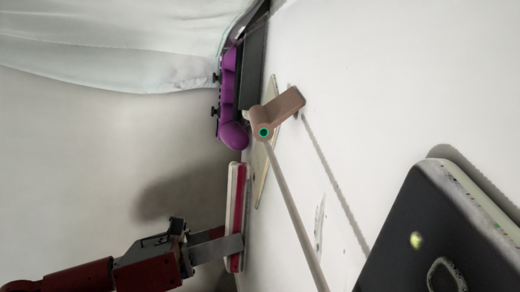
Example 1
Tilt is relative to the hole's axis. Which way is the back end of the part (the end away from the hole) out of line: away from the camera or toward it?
Away from the camera
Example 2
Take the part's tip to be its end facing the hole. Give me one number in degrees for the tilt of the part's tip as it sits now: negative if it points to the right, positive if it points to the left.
+2°
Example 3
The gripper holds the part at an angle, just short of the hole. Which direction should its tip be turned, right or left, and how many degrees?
Right, 2 degrees
